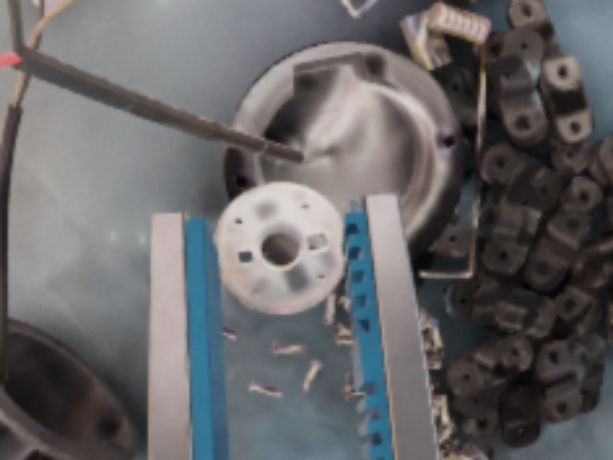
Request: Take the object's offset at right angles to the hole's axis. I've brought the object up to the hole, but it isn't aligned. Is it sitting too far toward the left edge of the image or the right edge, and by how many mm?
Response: The left edge, 13.5 mm
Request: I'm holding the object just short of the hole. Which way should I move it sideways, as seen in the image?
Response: Right.
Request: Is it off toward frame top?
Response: No
